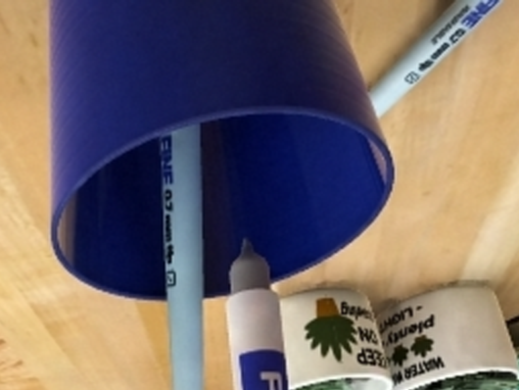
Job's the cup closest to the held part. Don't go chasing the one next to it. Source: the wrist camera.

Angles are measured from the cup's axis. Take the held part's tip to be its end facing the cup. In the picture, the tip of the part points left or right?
right

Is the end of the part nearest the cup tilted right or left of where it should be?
right

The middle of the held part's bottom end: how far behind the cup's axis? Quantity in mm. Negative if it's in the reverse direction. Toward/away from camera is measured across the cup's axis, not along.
-11.8

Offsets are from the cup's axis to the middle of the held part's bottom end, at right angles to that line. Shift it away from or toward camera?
Away
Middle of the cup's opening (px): (220, 223)
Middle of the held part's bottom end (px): (246, 238)
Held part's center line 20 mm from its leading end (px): (254, 322)
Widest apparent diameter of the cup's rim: 336 px
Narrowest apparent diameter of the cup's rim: 171 px
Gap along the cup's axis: 11.6 mm
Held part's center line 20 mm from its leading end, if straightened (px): (261, 321)
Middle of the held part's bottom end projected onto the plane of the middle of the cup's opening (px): (237, 192)
